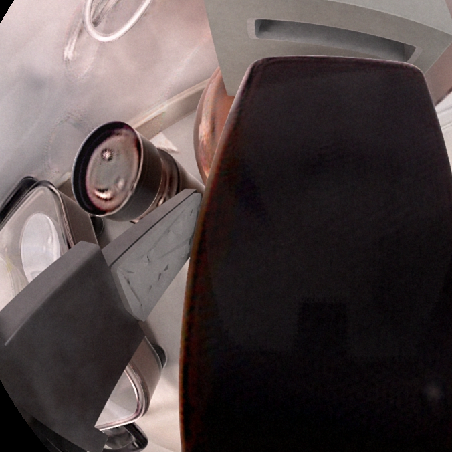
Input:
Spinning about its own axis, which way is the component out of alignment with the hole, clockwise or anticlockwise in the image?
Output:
It's out anticlockwise.
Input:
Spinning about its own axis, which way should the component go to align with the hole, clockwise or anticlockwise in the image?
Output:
It should go clockwise.
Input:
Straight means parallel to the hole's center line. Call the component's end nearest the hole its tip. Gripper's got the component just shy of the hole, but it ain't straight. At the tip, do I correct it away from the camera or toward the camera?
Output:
Toward
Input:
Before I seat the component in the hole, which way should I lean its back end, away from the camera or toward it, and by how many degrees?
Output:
Away from the camera, by 15.1 degrees.
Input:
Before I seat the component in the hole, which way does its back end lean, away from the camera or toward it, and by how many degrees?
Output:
Toward the camera, by 15.1 degrees.
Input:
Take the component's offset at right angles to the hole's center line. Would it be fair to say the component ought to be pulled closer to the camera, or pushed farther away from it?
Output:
pushed
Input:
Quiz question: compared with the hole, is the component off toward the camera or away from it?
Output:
Toward it
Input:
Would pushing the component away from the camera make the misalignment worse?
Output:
No
